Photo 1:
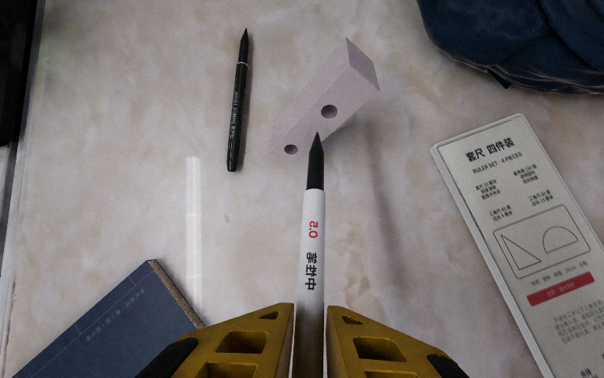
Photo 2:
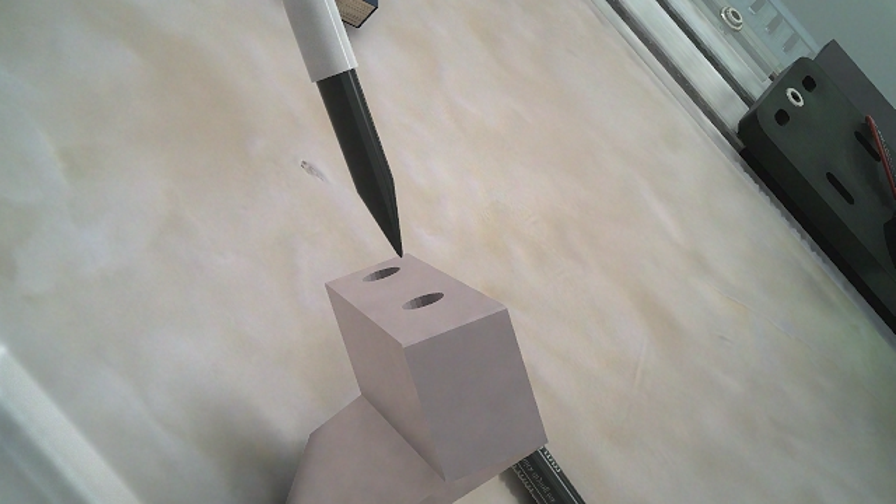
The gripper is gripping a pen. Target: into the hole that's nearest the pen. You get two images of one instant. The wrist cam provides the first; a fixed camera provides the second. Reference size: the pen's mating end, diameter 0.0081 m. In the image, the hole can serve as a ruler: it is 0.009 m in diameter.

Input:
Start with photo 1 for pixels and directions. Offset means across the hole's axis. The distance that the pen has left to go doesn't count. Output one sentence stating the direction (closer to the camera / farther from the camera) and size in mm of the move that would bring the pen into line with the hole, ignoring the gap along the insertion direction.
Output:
Move it 6.8 mm closer to the camera.
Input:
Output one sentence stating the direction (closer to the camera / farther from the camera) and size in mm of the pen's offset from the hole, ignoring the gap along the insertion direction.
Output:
The pen is 6.8 mm farther from the camera.
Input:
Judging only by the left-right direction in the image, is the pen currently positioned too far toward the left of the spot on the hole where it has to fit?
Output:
Yes
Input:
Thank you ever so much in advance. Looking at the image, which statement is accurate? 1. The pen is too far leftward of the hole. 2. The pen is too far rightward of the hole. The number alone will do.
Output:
1
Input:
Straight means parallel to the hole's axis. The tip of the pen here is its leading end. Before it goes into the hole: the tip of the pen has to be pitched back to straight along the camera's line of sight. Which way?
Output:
Away from the lens
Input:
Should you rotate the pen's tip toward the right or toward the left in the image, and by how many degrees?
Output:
Toward the left, 2°
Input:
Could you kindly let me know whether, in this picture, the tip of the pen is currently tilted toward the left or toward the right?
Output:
The tip is tilted toward the right.
